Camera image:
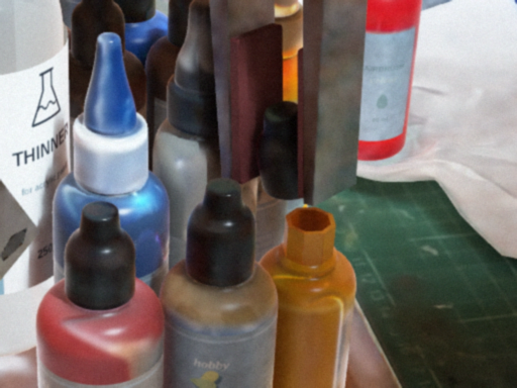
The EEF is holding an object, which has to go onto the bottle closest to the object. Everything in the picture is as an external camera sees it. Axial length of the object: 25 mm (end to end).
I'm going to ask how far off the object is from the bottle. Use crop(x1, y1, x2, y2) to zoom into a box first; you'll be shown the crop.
crop(180, 60, 380, 260)
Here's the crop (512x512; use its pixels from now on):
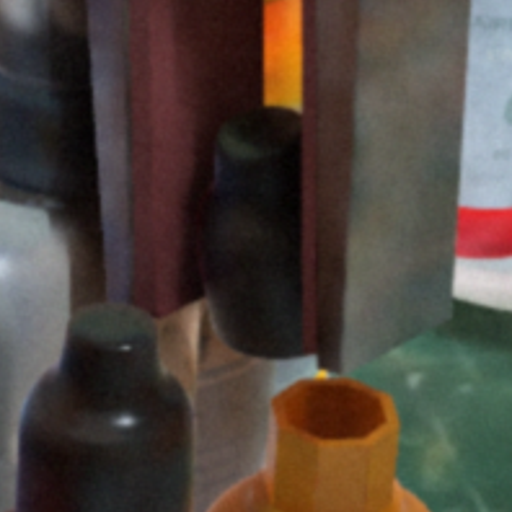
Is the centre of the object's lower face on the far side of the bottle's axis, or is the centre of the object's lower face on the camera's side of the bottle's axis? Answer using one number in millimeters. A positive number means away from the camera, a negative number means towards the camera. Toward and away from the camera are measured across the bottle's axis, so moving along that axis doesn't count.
3
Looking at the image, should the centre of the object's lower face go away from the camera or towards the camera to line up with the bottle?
Towards
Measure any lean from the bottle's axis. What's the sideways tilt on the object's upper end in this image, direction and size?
Left, 13°
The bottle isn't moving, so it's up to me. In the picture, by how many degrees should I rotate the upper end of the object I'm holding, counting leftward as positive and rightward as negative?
-13°
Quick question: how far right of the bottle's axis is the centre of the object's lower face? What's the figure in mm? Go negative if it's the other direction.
-5
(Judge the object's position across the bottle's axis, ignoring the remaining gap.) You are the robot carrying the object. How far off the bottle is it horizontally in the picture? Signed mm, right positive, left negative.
-5 mm
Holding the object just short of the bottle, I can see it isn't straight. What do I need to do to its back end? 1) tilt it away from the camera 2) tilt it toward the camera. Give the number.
1
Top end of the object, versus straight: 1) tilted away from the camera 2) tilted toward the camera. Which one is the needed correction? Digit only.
1
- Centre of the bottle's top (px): (334, 411)
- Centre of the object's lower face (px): (296, 310)
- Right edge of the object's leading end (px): (381, 301)
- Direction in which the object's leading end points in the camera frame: [0.18, 0.80, 0.57]
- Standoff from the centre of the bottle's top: 11 mm
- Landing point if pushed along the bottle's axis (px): (289, 393)
